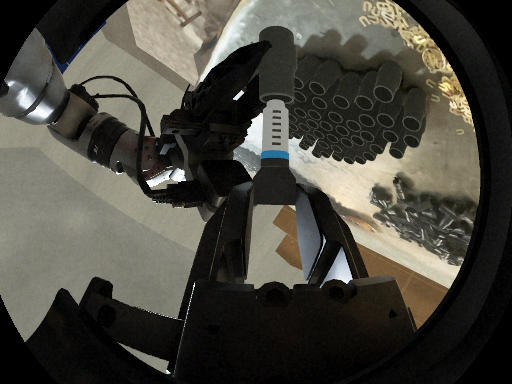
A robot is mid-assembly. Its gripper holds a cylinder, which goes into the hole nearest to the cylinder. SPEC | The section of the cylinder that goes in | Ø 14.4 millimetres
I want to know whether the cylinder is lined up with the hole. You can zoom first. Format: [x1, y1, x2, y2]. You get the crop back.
[210, 60, 340, 190]
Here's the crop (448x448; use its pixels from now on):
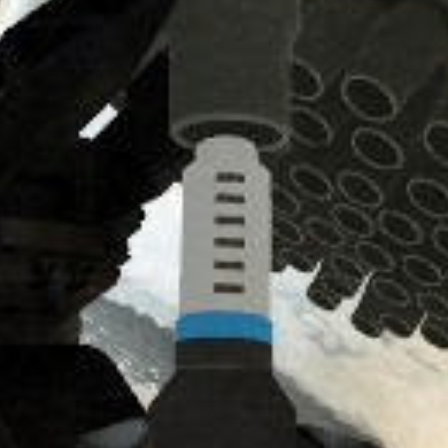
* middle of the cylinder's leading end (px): [226, 149]
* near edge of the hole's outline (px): [230, 119]
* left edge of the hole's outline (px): [176, 136]
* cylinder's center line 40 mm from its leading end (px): [223, 383]
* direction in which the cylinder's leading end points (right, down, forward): [0.03, -1.00, -0.01]
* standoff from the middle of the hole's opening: 3.4 mm
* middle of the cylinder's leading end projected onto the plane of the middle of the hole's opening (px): [226, 130]
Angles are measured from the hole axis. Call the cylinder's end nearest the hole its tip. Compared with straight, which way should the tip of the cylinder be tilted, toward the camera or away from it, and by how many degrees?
Toward the camera, 8.2°
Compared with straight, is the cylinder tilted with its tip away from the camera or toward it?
It's tilted with its tip away from the camera.
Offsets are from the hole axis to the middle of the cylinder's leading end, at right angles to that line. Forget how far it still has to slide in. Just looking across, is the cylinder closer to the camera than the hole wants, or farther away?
closer
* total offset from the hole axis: 3.5 mm
